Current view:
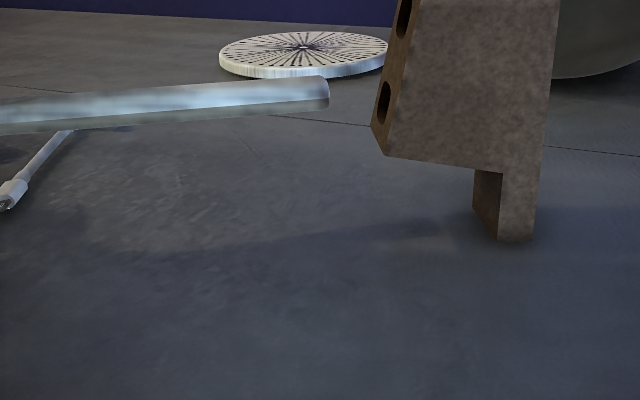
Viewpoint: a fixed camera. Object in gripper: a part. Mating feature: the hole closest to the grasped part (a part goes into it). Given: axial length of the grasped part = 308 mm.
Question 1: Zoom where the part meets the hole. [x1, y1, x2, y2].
[230, 0, 460, 230]
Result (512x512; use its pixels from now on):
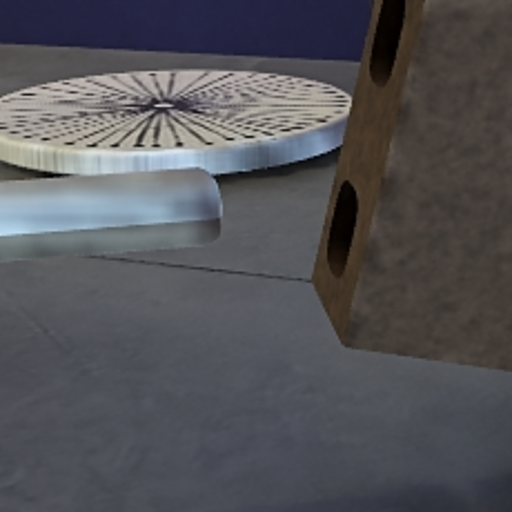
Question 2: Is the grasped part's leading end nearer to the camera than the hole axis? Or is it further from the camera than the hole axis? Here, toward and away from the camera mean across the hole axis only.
Further
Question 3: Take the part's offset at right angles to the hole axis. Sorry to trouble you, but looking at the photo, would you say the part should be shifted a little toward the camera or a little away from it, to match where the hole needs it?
toward
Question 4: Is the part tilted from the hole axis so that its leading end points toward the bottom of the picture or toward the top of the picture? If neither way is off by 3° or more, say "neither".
Up
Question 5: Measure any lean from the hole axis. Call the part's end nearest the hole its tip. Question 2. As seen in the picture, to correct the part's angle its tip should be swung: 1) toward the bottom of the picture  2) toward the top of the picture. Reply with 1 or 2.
1
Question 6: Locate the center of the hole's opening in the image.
(341, 229)
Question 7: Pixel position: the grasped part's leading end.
(214, 204)
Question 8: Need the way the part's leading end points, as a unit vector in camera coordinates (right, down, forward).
[0.97, -0.13, 0.20]
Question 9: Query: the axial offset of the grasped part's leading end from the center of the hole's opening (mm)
16
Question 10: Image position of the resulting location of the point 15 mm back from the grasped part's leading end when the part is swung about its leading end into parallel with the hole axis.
(97, 186)
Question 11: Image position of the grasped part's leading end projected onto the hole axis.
(219, 210)
